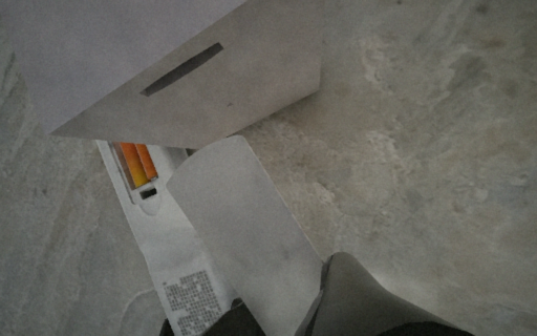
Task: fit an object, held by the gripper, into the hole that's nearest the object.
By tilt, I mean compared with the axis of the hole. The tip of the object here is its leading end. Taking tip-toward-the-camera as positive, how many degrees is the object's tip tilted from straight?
4.1 degrees
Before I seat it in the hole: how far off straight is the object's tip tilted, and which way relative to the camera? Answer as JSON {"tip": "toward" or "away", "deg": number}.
{"tip": "toward", "deg": 4.1}
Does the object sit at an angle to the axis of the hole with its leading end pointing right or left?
Left
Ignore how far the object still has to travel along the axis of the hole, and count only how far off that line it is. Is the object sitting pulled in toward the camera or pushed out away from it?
Pulled in toward the camera, 1 mm.
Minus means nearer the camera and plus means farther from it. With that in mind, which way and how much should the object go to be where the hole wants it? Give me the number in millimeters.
+1 mm
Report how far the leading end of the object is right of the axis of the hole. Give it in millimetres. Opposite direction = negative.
-4
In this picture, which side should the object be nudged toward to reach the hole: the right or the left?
It should be nudged toward the right.
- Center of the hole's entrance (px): (180, 71)
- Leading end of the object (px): (196, 152)
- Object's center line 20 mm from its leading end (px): (240, 218)
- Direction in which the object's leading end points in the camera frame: [-0.54, -0.84, -0.06]
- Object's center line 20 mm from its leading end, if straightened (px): (226, 227)
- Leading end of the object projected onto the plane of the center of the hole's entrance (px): (164, 72)
